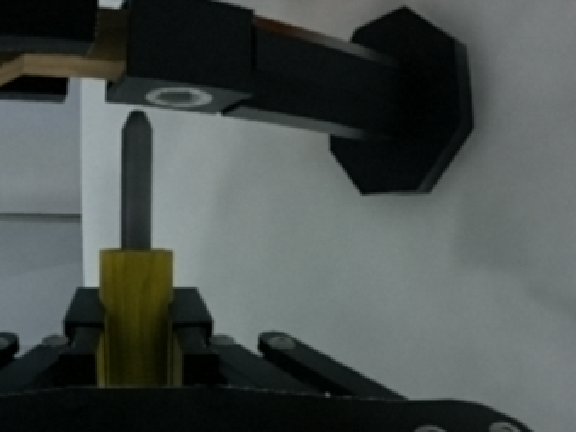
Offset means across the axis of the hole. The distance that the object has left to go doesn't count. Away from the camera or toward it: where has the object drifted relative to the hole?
Toward it
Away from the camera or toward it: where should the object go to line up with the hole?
Away from it
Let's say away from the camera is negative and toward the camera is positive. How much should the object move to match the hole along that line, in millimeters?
-3.6 mm
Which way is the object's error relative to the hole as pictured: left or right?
Left
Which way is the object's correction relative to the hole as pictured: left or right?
Right
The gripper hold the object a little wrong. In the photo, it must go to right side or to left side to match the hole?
Right side
